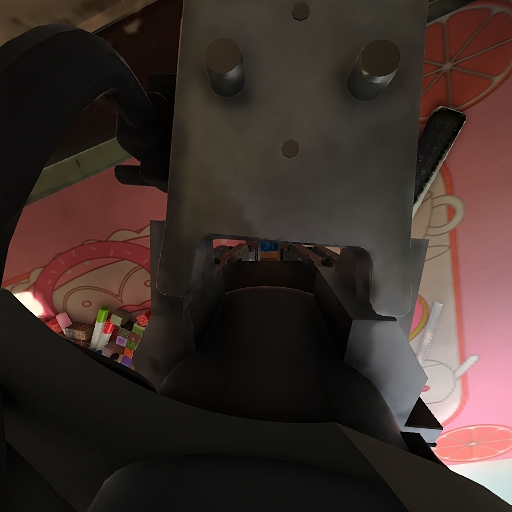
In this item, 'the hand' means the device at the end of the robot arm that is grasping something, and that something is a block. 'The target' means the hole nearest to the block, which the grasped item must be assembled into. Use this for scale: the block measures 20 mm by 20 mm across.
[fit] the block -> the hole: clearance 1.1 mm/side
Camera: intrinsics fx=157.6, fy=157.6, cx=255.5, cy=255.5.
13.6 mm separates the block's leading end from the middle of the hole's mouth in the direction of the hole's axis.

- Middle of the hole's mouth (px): (267, 260)
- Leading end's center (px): (268, 249)
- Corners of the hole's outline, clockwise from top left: (259, 258), (276, 258), (277, 262), (258, 262)
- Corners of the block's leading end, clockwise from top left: (257, 248), (273, 247), (279, 251), (261, 252)
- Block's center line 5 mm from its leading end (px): (268, 245)
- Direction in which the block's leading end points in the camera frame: [0.01, 0.97, 0.24]
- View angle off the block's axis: 78.3°
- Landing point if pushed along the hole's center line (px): (268, 261)
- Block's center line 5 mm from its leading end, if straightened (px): (268, 245)

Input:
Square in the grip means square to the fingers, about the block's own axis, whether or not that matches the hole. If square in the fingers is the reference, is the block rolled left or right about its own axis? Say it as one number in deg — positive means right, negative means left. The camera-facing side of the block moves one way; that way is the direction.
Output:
+17.0

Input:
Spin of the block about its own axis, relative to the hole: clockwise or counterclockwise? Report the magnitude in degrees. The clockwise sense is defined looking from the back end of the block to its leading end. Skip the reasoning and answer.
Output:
16.1° counterclockwise

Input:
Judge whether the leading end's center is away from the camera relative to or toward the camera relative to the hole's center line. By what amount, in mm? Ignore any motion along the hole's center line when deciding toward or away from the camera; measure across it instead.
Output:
Unclear from this view: probably between 9.0 mm toward and 11.0 mm away. I'd look again from closer, or from another side.

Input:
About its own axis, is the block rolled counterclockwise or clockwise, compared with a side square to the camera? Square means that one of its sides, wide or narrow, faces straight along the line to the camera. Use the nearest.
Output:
Counterclockwise
